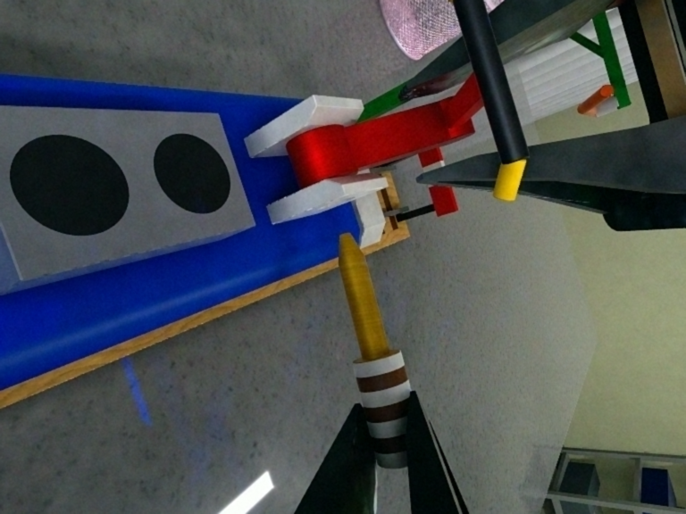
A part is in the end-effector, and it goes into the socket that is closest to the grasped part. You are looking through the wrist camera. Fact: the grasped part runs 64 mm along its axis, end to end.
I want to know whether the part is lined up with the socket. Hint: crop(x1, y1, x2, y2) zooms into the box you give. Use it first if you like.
crop(230, 170, 430, 370)
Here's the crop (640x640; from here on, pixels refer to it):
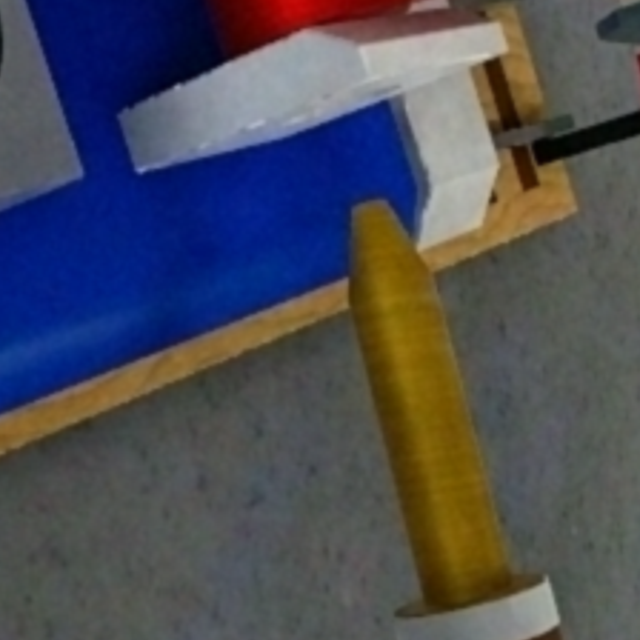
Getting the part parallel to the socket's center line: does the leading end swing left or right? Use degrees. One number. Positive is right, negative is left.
-2
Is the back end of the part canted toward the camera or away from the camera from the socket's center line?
Toward
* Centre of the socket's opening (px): (343, 103)
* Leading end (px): (368, 204)
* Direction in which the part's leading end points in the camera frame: [-0.25, -0.96, 0.12]
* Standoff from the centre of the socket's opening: 9.5 mm
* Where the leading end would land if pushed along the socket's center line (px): (338, 103)
